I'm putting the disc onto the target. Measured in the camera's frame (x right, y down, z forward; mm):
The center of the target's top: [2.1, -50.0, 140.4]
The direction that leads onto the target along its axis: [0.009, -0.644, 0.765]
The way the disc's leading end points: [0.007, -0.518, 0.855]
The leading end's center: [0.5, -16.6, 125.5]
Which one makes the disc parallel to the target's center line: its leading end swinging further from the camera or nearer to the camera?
Nearer

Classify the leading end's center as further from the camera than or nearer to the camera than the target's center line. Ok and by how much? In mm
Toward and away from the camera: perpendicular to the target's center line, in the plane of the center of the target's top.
15.9 mm further

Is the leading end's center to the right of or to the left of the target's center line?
Left
